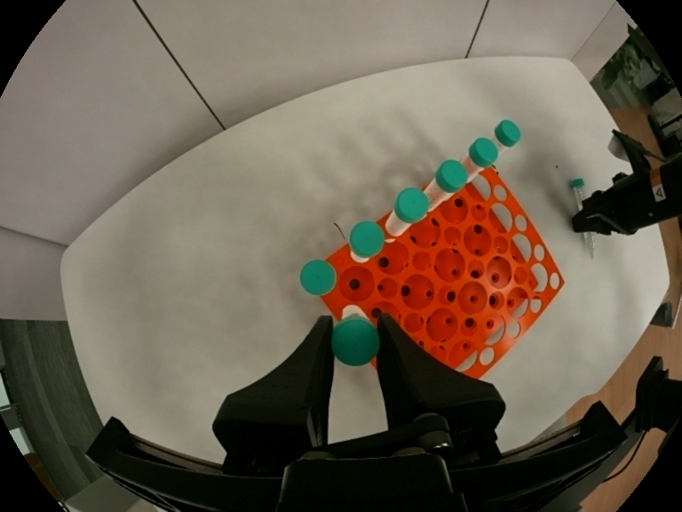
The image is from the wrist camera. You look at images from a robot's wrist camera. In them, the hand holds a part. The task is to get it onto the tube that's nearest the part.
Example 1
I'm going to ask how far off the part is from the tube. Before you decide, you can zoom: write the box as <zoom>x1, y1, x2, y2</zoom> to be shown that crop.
<zoom>310, 280, 410, 380</zoom>
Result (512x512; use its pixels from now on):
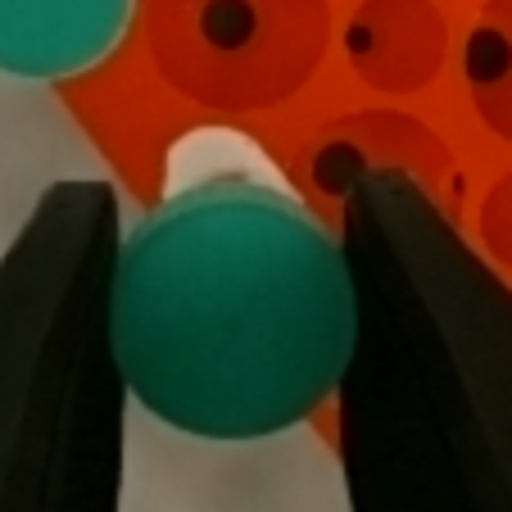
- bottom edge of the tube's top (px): [237, 313]
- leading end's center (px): [230, 298]
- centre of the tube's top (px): [237, 239]
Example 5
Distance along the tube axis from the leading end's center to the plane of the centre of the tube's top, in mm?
Hard to tell when looking along the axis: probably 28 to 44 mm. A look from the side would help.
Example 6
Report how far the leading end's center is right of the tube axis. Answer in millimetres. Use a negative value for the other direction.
-2
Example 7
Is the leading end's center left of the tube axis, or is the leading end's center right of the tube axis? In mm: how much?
left, 2 mm
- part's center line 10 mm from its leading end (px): [233, 324]
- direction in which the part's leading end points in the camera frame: [0.03, 0.11, 0.99]
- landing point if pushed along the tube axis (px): [222, 243]
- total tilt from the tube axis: 0 degrees
